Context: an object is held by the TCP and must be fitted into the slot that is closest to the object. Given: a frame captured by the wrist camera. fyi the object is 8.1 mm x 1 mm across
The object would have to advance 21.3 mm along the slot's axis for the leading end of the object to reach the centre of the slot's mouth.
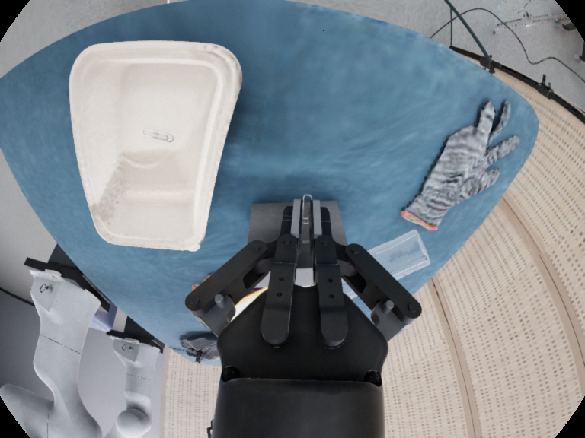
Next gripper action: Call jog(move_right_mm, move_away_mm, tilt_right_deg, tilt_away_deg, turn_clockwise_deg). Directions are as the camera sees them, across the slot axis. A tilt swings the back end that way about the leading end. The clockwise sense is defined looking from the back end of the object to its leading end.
jog(3.9, -1.9, 0, -3, -7)
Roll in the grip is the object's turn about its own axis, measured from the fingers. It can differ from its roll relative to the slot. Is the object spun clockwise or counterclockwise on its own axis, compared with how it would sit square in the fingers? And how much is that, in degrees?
Hard to tell from this view: probably between 15° clockwise and 18° counterclockwise. A closer look or another angle would help.
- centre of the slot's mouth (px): [308, 241]
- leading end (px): [305, 223]
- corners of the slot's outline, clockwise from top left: [302, 240], [314, 239], [315, 242], [303, 243]
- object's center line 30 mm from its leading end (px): [307, 194]
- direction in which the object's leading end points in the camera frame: [0.00, 0.72, 0.69]
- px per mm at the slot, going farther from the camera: 0.9
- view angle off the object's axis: 45°
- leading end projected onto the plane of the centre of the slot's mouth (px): [304, 239]
